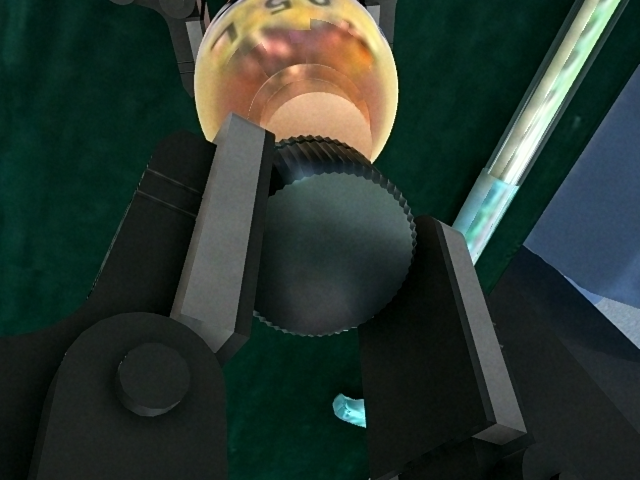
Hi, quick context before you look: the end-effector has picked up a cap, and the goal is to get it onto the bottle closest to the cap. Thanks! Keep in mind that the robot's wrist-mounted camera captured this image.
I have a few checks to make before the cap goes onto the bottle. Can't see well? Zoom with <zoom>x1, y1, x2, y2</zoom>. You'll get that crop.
<zoom>170, 30, 510, 370</zoom>
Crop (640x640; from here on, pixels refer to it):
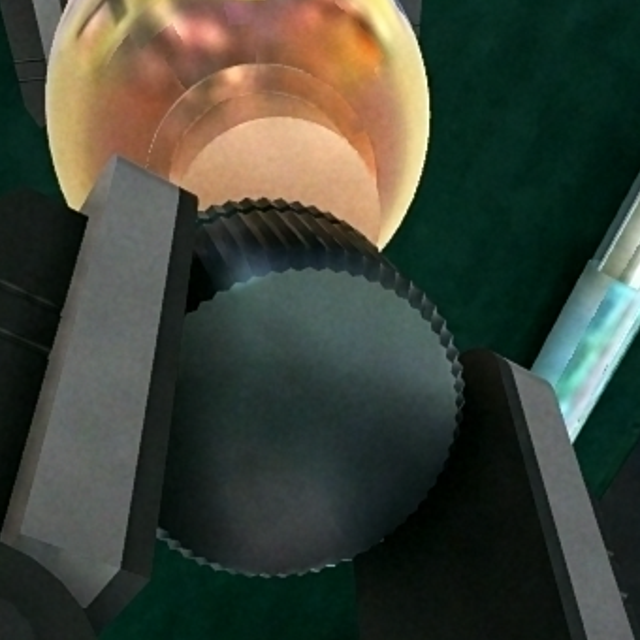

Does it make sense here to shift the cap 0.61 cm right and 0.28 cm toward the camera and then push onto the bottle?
No. Swing the cap's tail end 6° left and 3° away from the camera, pivoting on its leading end. Then make that move, and push it straight on.

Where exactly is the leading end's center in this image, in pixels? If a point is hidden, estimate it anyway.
(256, 354)

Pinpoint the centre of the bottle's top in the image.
(277, 225)

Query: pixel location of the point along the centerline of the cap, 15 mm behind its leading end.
(292, 421)

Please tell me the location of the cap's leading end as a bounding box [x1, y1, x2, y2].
[96, 197, 406, 493]

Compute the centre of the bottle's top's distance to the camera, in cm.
11.1 cm

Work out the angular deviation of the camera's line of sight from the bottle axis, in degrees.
19°

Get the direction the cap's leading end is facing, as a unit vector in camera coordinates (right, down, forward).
[-0.22, -0.40, 0.89]

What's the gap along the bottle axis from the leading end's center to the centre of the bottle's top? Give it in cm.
2.54 cm

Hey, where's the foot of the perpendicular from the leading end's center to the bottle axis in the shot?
(311, 310)

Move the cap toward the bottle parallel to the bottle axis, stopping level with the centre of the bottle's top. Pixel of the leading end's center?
(234, 262)

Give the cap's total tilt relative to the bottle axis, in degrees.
7°
